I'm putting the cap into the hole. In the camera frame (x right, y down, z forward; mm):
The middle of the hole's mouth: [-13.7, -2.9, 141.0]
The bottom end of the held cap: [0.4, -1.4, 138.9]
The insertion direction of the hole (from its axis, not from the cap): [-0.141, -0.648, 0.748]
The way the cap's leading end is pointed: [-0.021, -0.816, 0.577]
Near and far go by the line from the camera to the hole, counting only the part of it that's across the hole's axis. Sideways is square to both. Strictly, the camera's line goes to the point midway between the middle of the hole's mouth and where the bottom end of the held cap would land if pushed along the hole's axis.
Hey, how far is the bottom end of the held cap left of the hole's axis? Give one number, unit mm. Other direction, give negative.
-13.6

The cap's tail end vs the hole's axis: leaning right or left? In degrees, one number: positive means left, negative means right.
+8

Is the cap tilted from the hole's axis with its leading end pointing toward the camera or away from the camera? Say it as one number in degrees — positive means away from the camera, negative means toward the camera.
-13
